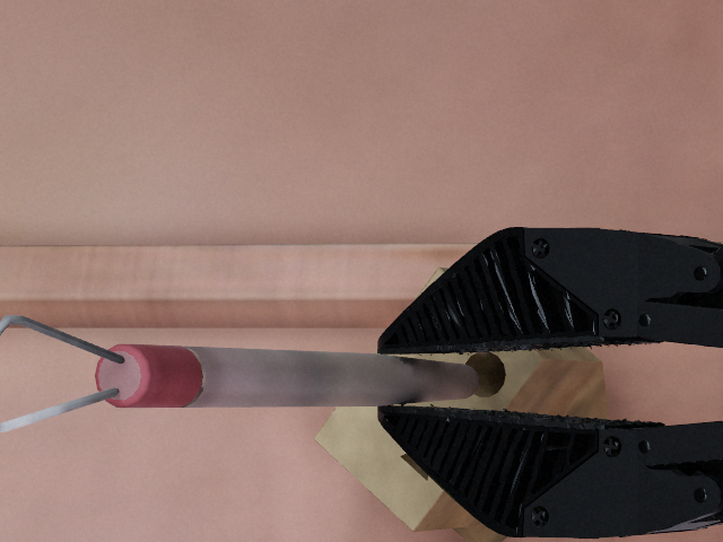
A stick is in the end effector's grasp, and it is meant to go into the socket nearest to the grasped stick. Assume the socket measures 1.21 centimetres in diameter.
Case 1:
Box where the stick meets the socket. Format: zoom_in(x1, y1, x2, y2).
zoom_in(390, 300, 550, 460)
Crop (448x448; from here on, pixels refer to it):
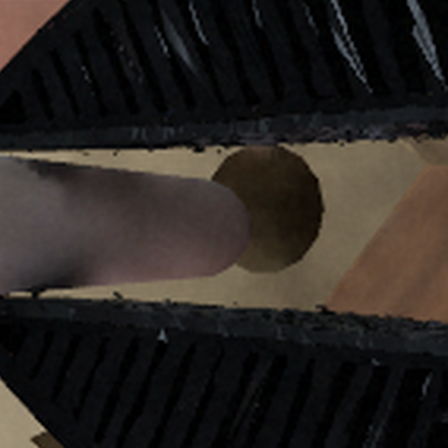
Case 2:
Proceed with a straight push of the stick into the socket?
Not yet. Move the stick 2 mm toward the top of the picture and 2 mm to the far side. Then guide it straight in.
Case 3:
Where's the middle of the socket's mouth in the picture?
(263, 208)
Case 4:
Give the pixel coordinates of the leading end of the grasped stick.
(220, 228)
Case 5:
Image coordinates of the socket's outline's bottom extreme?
(261, 274)
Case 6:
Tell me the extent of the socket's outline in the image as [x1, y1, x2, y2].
[205, 143, 322, 272]
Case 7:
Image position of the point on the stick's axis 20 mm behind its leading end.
(131, 227)
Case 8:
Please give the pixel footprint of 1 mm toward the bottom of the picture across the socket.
10.9
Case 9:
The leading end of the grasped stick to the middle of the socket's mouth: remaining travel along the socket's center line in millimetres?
14 mm
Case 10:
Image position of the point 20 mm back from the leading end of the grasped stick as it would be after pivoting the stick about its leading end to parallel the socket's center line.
(130, 225)
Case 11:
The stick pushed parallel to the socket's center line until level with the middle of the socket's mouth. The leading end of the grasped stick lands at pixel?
(280, 230)
